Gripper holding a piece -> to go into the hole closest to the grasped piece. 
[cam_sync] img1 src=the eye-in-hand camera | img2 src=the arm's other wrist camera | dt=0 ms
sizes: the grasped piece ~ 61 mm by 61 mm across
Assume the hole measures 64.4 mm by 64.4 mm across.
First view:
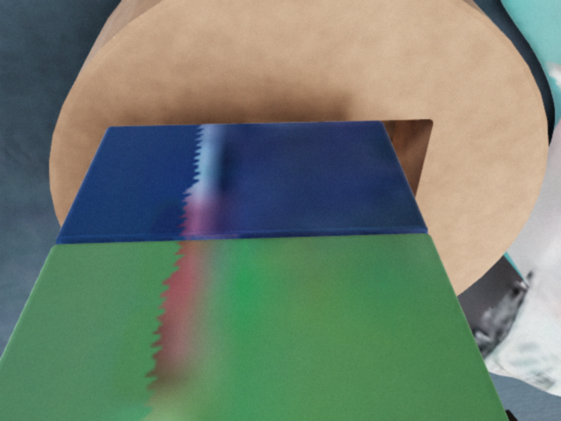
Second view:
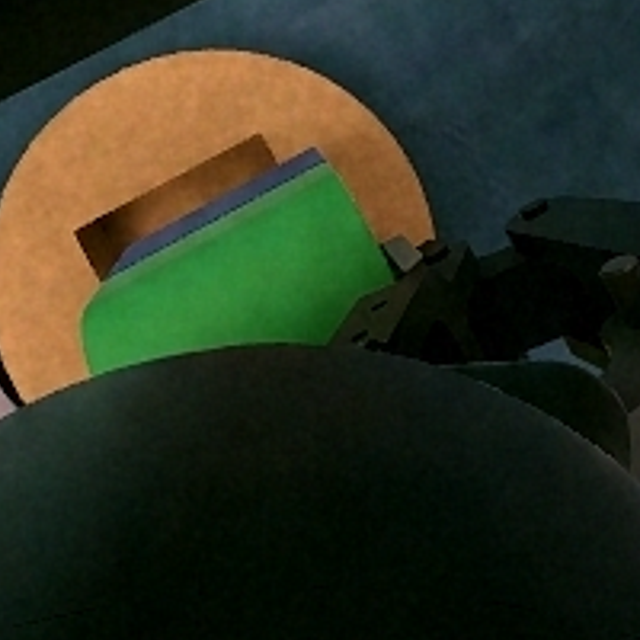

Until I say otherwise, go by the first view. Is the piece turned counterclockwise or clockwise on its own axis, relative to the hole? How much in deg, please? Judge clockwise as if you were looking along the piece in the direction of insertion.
0.0°
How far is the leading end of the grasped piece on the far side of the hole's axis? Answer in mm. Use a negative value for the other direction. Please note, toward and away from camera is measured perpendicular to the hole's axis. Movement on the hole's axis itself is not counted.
-9.9
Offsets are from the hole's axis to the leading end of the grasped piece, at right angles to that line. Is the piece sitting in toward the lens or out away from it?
in
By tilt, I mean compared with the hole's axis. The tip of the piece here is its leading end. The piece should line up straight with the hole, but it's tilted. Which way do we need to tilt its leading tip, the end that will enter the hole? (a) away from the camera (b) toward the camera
b
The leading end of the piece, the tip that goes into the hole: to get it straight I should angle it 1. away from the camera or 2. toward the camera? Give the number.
2
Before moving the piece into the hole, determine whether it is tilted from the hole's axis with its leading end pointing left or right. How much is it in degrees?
right, 0.5°
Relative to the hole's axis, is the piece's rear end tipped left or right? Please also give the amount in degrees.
left, 0.5°
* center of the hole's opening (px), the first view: x=301, y=218
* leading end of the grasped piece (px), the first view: x=251, y=227
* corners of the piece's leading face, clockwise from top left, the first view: x=106, y=124, x=383, y=118, x=357, y=302, x=150, y=309
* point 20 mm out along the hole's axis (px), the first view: x=308, y=270
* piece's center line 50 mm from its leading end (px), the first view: x=250, y=406
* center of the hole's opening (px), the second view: x=216, y=272
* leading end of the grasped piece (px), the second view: x=271, y=284
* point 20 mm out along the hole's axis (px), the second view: x=210, y=287
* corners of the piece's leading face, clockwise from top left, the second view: x=127, y=245, x=314, y=144, x=409, y=322, x=228, y=425
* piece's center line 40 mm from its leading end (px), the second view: x=275, y=330
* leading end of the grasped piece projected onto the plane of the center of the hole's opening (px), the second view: x=272, y=276
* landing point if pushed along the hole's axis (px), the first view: x=250, y=195
